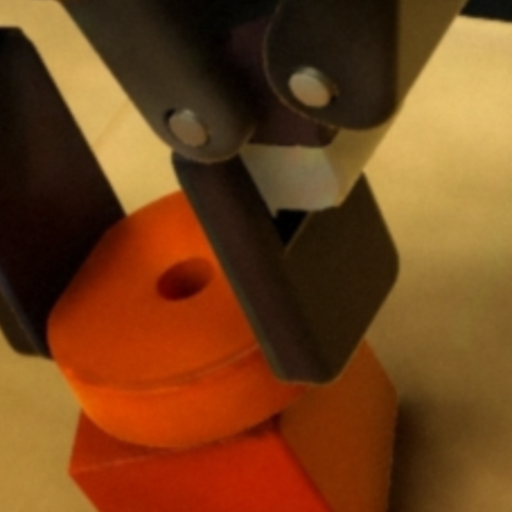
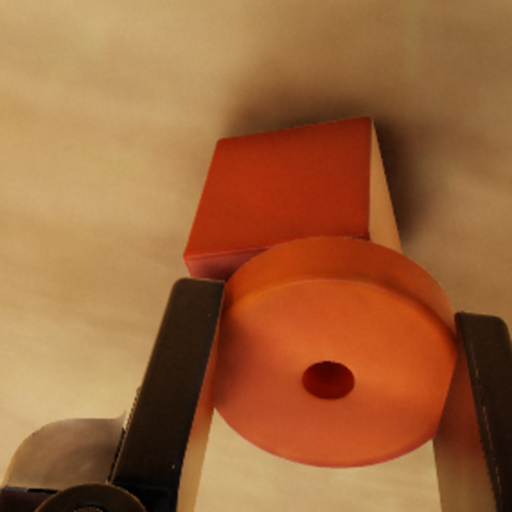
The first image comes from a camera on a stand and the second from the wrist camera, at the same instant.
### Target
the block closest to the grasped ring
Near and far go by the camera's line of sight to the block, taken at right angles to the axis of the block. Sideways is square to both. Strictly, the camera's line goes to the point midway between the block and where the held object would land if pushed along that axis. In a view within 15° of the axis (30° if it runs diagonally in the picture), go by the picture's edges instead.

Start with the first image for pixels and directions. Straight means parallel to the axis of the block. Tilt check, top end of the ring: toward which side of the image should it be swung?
Left
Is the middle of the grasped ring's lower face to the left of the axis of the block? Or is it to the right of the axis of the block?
right
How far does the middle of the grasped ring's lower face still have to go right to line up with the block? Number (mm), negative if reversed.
-4
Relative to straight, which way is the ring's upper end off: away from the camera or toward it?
Its upper end is off away from the camera.
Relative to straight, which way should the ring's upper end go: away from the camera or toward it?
Its upper end should go toward the camera.
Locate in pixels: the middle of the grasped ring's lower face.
[218, 337]
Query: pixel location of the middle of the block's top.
[186, 348]
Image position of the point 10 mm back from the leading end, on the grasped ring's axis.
[187, 279]
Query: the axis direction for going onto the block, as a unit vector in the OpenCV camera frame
[0.35, 0.66, 0.67]
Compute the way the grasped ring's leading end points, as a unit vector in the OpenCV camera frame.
[0.31, 0.72, 0.62]
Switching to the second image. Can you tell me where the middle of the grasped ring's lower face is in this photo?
[333, 334]
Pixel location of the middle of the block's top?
[298, 326]
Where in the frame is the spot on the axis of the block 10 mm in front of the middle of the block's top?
[293, 376]
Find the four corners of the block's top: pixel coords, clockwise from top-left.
[178, 258], [368, 231], [408, 388], [240, 404]
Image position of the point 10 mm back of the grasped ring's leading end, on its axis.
[331, 382]
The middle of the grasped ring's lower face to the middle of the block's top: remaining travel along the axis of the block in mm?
2 mm
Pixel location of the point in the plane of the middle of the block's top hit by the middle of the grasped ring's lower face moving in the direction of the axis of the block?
[333, 326]
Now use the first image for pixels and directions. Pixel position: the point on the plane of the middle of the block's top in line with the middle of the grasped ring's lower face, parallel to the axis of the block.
[224, 346]
